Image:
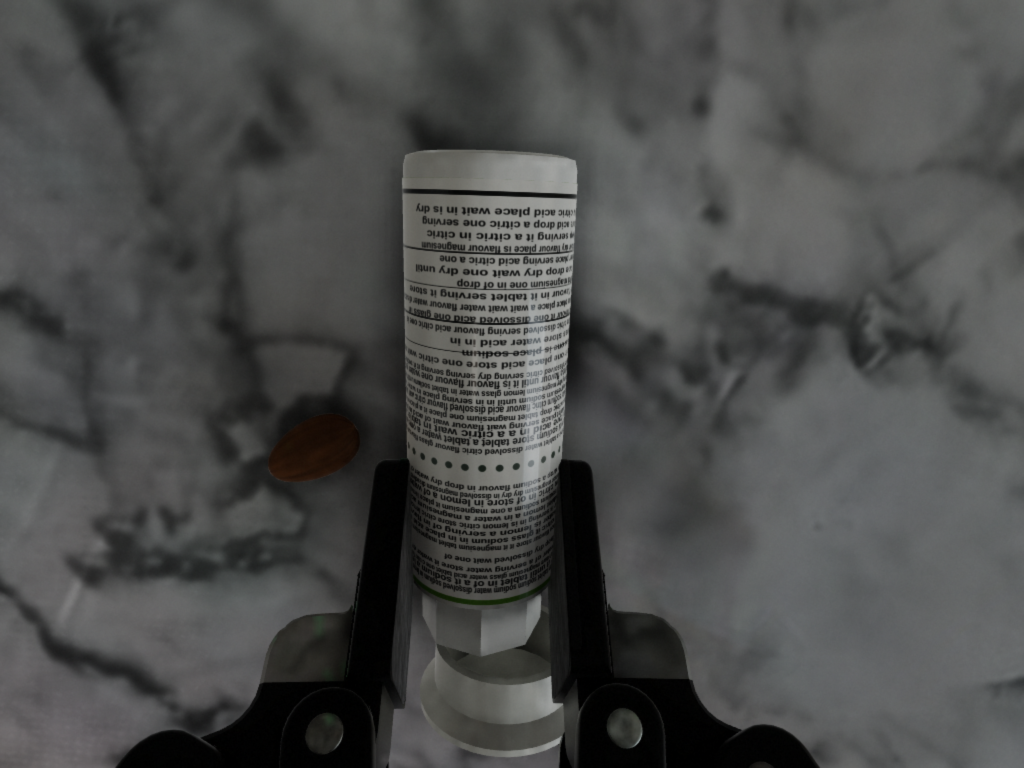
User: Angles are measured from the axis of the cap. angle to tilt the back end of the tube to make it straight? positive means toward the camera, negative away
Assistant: -3°
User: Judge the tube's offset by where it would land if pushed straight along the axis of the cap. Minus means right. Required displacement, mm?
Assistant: -5.1 mm
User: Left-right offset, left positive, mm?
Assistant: 5.1 mm
